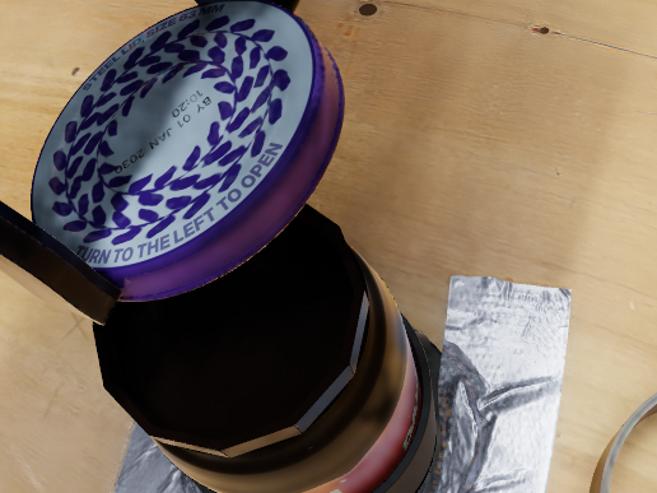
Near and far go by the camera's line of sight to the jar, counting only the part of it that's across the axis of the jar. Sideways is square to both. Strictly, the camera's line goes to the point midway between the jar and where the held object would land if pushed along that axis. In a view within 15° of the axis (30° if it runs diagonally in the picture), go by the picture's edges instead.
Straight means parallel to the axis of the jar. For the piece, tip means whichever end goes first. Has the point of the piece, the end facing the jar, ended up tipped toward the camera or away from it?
Toward the camera
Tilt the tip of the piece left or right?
Left
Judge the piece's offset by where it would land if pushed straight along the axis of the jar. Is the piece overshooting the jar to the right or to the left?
right
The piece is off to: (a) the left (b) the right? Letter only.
b
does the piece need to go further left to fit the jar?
yes
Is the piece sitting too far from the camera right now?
Yes
